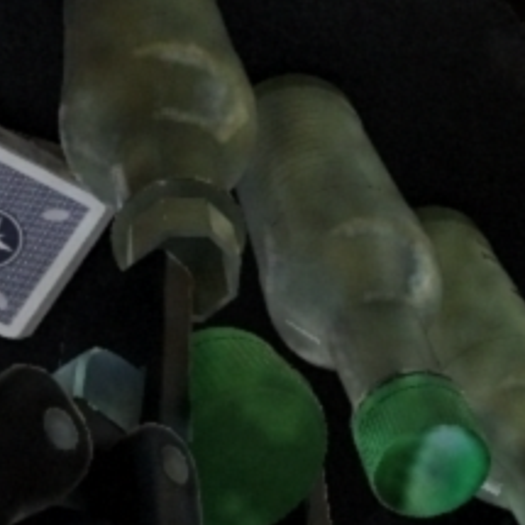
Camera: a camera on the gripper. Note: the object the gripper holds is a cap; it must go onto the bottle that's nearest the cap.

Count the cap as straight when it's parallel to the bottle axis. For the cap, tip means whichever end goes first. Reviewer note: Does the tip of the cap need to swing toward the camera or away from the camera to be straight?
The tip needs to swing 7° toward the camera.

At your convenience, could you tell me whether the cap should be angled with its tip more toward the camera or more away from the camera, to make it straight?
Toward

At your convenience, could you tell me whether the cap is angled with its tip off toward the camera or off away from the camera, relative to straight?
Away

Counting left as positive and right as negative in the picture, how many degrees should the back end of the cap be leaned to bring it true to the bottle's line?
15°

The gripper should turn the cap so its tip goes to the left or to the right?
So the tip goes to the right.
